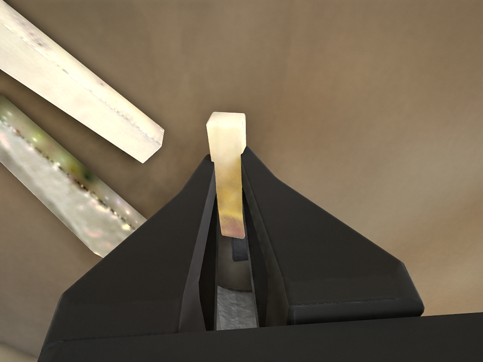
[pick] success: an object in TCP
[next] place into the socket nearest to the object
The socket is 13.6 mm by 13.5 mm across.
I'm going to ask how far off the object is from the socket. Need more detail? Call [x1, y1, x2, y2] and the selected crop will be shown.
[170, 140, 320, 290]
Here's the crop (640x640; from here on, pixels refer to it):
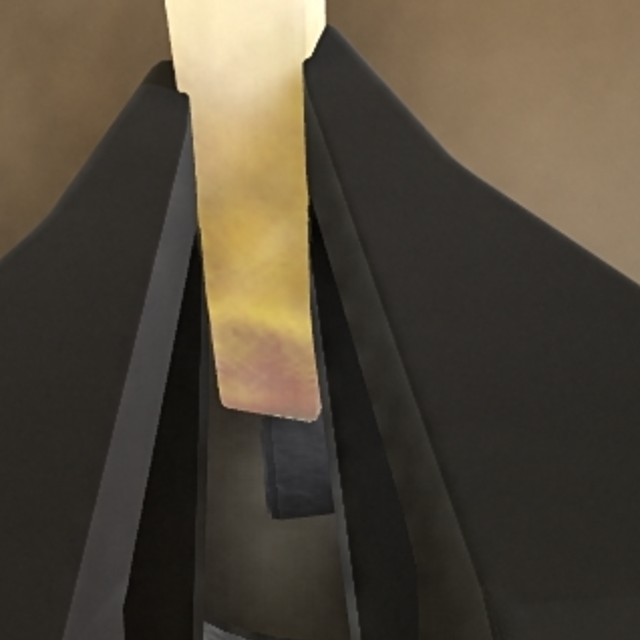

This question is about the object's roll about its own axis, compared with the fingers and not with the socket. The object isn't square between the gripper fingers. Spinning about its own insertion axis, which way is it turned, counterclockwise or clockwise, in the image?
clockwise

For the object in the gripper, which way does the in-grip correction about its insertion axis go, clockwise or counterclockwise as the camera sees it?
counterclockwise

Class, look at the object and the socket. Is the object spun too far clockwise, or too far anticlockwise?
clockwise

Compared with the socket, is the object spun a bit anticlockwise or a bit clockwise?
clockwise

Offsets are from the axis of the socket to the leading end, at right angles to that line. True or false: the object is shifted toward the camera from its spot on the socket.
False

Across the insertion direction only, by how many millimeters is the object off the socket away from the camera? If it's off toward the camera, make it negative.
+2.9 mm

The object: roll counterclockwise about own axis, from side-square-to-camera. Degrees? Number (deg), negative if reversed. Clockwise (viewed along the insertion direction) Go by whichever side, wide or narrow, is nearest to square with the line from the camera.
-12

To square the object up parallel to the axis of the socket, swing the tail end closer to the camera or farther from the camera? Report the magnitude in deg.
1 degree closer

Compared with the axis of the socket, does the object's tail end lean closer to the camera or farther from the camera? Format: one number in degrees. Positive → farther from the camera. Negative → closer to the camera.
1

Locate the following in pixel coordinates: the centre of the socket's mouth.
(335, 458)

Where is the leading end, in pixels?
(279, 386)

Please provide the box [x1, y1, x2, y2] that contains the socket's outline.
[258, 400, 419, 521]

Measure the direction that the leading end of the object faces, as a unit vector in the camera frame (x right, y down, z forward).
[0.04, 0.84, 0.55]

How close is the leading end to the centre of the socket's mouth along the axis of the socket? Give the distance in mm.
6.7 mm

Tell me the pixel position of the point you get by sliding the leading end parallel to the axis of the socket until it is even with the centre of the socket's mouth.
(284, 439)

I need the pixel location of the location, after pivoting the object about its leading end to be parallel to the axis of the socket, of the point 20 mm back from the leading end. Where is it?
(265, 208)

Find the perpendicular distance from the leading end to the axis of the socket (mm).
5.5
